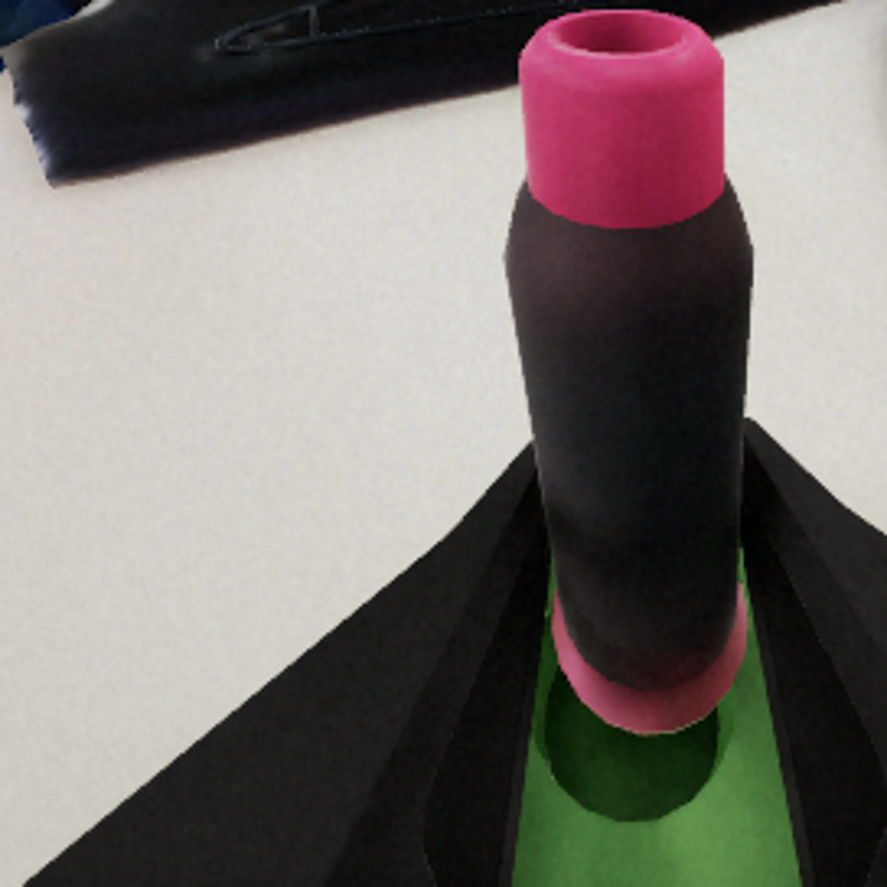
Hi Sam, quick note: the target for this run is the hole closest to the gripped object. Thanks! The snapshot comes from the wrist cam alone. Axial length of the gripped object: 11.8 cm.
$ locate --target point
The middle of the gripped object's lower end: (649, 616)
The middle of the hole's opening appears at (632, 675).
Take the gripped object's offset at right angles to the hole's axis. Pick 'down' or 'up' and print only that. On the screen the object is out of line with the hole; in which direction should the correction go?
down

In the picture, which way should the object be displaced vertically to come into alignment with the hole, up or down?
Down

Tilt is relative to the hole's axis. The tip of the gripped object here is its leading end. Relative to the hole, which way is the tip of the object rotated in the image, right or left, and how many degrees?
Right, 1.6 degrees

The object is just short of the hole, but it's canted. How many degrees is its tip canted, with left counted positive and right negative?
-1.6°

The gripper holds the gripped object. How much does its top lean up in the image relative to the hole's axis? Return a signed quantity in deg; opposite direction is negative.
4.8

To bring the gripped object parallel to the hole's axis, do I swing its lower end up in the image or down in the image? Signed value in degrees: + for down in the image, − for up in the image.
-4.8

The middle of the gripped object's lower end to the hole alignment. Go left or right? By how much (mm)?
3.5 mm left

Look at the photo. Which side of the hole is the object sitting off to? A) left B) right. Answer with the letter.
B
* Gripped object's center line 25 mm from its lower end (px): (648, 557)
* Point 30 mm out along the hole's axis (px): (632, 626)

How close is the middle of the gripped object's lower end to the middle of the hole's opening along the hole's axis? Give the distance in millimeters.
Unclear when looking along the axis: about 0 to 9 mm. A look from the side would settle it.
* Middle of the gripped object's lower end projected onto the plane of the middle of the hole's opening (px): (649, 620)
